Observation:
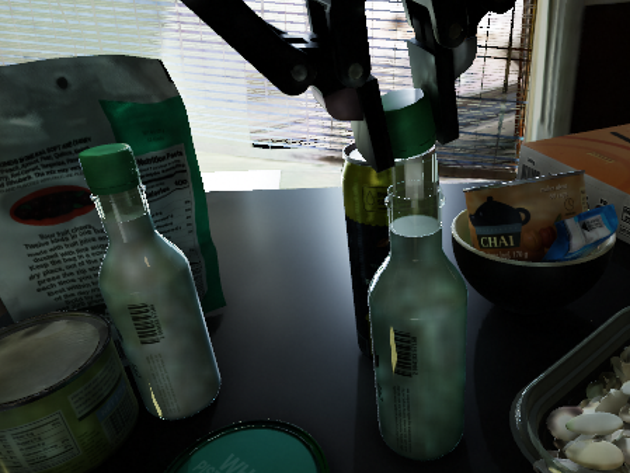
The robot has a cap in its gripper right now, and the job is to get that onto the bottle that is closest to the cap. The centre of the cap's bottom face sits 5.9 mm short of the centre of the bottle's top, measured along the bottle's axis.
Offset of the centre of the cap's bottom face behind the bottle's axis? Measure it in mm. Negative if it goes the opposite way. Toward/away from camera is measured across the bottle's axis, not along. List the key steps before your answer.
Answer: Bottom at (407,145), bottle at (413,156)
Gap along the axis ≈ 5.9 mm
Pushed straight on, it lands at (407,159)
Its miss has a component of 2.4 px toward the viewer
Scale that way ≈ 0.71 px/mm
Offset = 2.4 / 0.71 = 3.4 mm
Answer: -3.4

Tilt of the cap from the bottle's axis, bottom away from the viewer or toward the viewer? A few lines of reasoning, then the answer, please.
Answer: If it were straight, the cap would be seen about 74° from end-on
It's seen about 66° from end-on
Its back end leans 74 - 66 = 8° toward the viewer, so its bottom points away from the viewer
Answer: away

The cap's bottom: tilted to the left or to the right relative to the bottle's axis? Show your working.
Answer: Bottom at (407,145)
10 mm back along its center line: (401,122)
If it were straight, that would be at (406,121)
The difference has a component of 4.3 px to the left
At about 2.5 px/mm, that's 4.3 / 2.5 = 1.7 mm
Its back end leans asin(1.7 / 10) = 10° that way, so its bottom points to the right
Answer: right

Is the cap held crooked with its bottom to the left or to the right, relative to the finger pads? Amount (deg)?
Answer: 0 degrees

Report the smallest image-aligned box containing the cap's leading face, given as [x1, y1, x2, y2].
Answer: [378, 131, 436, 160]

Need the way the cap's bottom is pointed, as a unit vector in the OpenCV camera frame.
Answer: [0.25, 0.78, 0.58]

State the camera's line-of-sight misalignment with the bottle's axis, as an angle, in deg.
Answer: 73

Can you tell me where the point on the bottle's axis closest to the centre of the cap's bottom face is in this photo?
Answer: (413,142)
